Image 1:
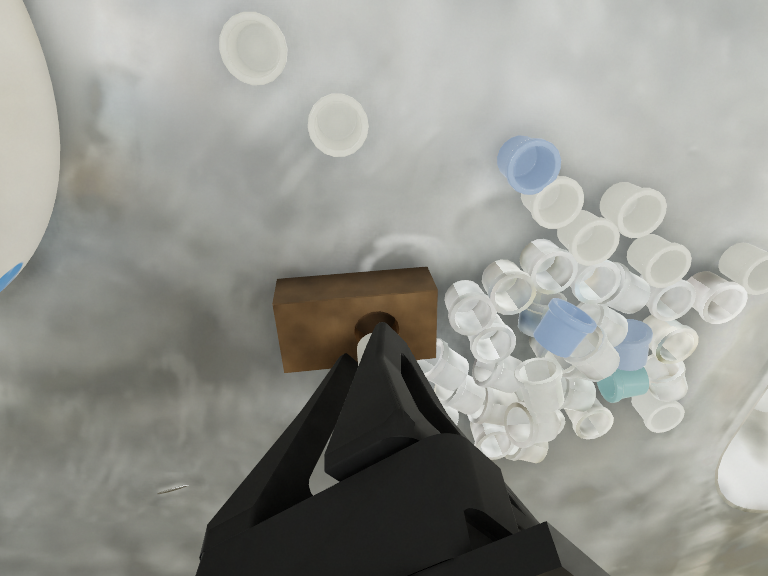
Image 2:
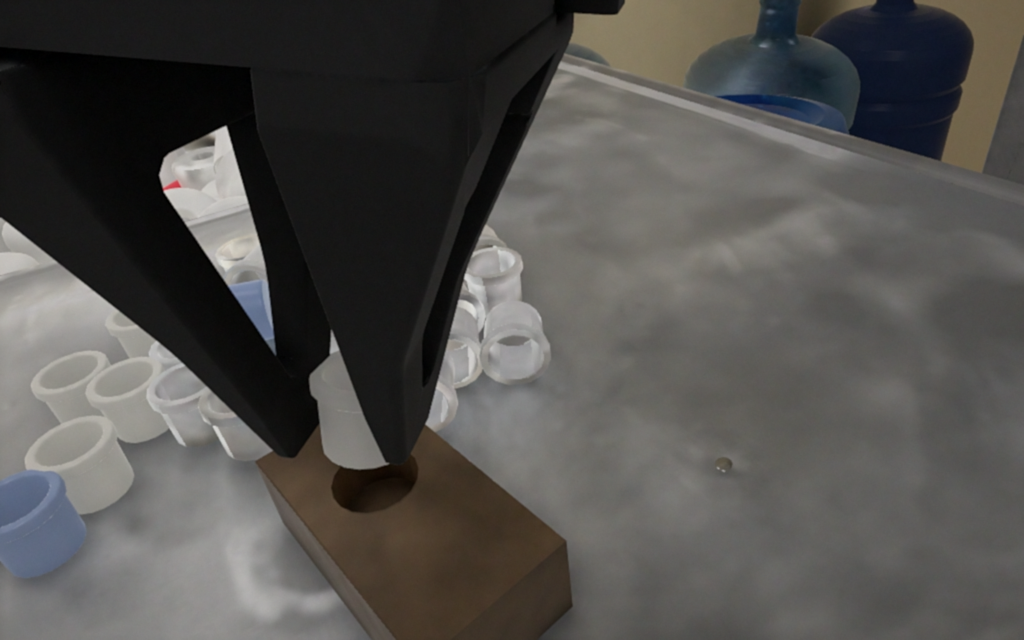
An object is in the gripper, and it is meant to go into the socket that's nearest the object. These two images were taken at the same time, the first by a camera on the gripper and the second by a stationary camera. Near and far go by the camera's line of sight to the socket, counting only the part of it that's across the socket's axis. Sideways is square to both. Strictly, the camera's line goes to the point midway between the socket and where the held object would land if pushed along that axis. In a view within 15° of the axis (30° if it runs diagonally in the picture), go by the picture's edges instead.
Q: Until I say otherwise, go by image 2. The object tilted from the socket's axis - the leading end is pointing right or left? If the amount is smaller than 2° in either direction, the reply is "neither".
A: left

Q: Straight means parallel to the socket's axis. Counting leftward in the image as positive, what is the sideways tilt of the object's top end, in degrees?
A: -12°

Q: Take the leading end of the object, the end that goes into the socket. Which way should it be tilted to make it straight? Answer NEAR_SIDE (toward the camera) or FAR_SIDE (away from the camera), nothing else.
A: FAR_SIDE

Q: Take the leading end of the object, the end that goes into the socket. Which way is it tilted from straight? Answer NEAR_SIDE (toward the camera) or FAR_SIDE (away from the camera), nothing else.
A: NEAR_SIDE
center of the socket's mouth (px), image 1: [376, 330]
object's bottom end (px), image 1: [378, 345]
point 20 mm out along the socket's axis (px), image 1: [382, 361]
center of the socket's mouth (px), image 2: [375, 477]
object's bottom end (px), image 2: [366, 444]
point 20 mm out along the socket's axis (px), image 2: [351, 405]
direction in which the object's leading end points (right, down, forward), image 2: [-0.06, 0.91, 0.42]
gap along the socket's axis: 9.6 mm
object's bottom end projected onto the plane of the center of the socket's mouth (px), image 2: [377, 477]
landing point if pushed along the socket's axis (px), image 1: [376, 331]
